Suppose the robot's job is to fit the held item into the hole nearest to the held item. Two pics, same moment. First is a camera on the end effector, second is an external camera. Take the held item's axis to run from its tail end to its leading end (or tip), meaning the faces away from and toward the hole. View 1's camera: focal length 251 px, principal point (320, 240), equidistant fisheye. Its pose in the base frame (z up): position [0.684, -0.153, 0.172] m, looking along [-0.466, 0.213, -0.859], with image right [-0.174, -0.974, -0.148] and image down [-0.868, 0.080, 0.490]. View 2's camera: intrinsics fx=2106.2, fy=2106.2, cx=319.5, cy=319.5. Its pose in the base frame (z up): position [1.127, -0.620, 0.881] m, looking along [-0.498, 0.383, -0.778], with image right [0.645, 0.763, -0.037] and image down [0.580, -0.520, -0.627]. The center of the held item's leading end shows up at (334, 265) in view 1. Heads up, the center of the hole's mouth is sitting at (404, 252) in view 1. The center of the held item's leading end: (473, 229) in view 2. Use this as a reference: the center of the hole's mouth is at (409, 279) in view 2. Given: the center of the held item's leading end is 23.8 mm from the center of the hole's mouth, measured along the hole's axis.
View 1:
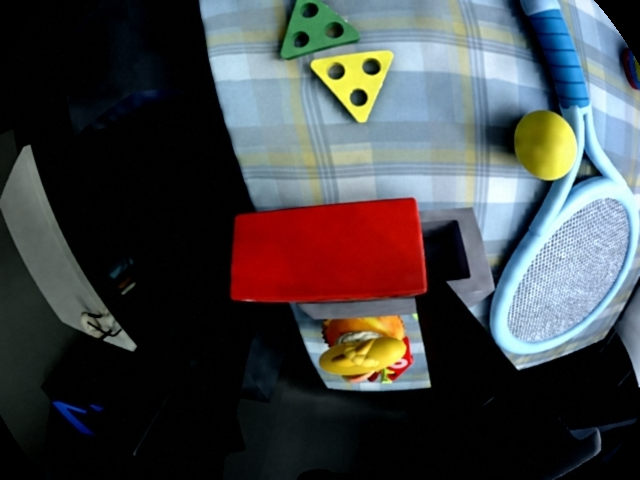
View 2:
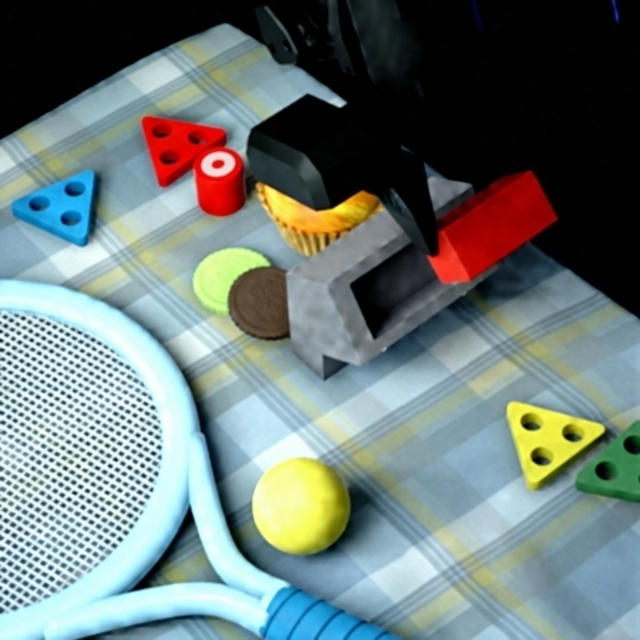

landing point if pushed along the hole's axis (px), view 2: (445, 223)
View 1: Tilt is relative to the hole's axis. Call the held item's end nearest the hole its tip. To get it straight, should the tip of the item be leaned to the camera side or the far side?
Lean it 14° to the camera side.
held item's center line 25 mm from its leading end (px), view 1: (323, 252)
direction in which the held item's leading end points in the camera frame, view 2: [-0.40, 0.03, 0.92]
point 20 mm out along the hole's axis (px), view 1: (408, 232)
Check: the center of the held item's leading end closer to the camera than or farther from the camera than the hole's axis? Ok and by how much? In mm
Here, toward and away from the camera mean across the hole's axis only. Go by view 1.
closer, 14.0 mm
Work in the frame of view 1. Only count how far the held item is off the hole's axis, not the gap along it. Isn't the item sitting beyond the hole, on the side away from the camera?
No
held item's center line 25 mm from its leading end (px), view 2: (497, 225)
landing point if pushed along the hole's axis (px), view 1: (343, 284)
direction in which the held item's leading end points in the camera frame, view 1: [0.20, 0.26, 0.95]
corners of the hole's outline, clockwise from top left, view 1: (341, 229), (457, 219), (471, 278), (341, 289)
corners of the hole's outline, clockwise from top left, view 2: (348, 284), (445, 218), (468, 275), (373, 341)
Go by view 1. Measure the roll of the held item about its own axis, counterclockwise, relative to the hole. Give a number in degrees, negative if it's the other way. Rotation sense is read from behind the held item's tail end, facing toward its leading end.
0
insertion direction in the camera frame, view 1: [0.23, 0.47, 0.85]
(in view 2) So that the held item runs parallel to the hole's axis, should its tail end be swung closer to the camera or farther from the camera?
farther
